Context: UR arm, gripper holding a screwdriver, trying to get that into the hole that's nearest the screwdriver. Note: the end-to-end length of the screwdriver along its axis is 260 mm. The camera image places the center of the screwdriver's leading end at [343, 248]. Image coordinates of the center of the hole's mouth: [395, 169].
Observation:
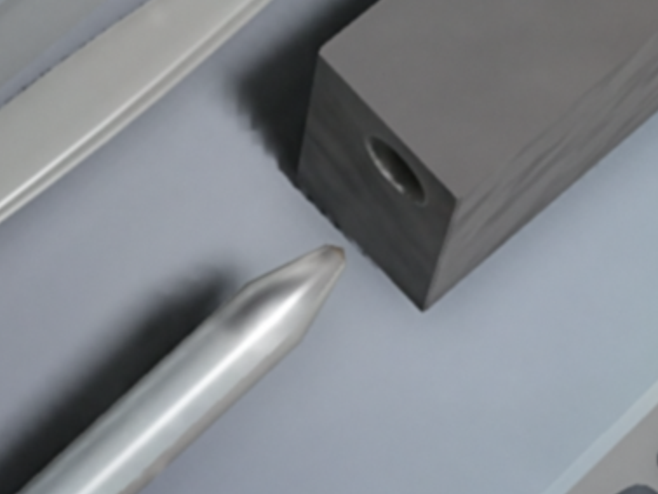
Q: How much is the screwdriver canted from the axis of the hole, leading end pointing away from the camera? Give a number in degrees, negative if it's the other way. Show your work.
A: If it were straight, the screwdriver would be seen about 75° from end-on
It's seen about 86° from end-on
Its back end leans 86 - 75 = 11° farther from the camera, so its leading end points closer to the camera
Answer: -11
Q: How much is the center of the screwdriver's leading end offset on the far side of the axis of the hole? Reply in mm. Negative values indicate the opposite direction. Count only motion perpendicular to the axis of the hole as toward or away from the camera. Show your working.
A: Leading end at [343, 248], hole at [395, 169]
Gap along the axis ≈ 11.8 mm
Pushed straight in, it lands at [434, 171]
Its miss has a component of 28.4 px closer to the camera
Scale that way ≈ 2.89 px/mm
Offset = 28.4 / 2.89 = 9.8 mm
Answer: -9.8
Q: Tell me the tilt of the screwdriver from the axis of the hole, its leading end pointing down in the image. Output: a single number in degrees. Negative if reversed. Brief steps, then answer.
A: Leading end at [343, 248]
30 mm back along its center line: [107, 465]
If it were straight, that would be at [101, 451]
The difference has a component of 15.2 px down in the image
At about 10.69 px/mm, that's 15.2 / 10.69 = 1.4 mm
Its back end leans asin(1.4 / 30) = 3° that way, so its leading end points up in the image
Answer: -3
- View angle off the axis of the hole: 74°
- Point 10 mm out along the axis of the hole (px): [320, 232]
